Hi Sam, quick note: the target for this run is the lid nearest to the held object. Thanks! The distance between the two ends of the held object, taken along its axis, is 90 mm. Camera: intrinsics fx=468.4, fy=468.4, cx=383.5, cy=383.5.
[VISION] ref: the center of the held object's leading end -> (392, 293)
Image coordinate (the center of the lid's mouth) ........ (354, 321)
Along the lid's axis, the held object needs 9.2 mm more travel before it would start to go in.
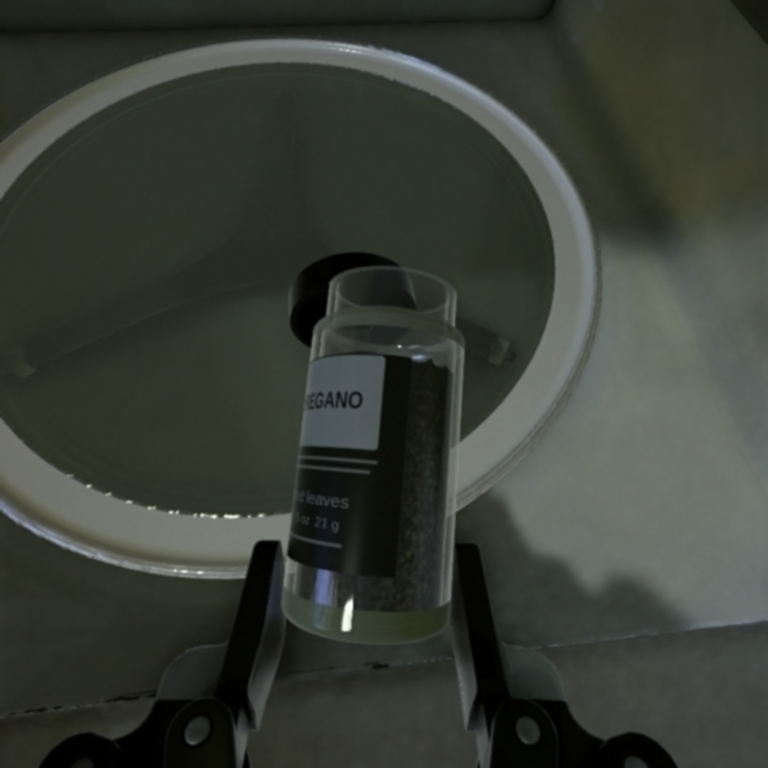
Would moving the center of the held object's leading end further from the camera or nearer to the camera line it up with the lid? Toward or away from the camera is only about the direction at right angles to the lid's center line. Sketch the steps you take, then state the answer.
Leading end at (392, 293), lid at (354, 321)
Gap along the axis ≈ 9.2 mm
Pushed straight in, it lands at (388, 270)
Its miss has a component of 45.8 px nearer to the camera
Scale that way ≈ 1.94 px/mm
Offset = 45.8 / 1.94 = 23.6 mm
Answer: further

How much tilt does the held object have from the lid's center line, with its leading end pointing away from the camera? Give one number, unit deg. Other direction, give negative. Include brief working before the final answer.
If it were straight, the held object would be seen about 51° from end-on
It's seen about 68° from end-on
Its tail end leans 68 - 51 = 17° further from the camera, so its leading end points nearer to the camera
Answer: -17

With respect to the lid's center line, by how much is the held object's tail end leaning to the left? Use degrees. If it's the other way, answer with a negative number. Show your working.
Leading end at (392, 293)
50 mm back along its center line: (378, 463)
If it were straight, that would be at (420, 451)
The difference has a component of 43.4 px to the left
At about 3.82 px/mm, that's 43.4 / 3.82 = 11.4 mm
Its tail end leans asin(11.4 / 50) = 13° that way, so its leading end points to the right
Answer: +13

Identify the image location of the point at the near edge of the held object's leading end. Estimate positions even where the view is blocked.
(387, 265)

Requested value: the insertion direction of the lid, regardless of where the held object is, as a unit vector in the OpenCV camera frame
[-0.13, -0.87, 0.47]

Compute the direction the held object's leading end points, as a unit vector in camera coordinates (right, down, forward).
[0.08, -0.98, 0.19]

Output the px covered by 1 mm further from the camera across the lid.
1.7
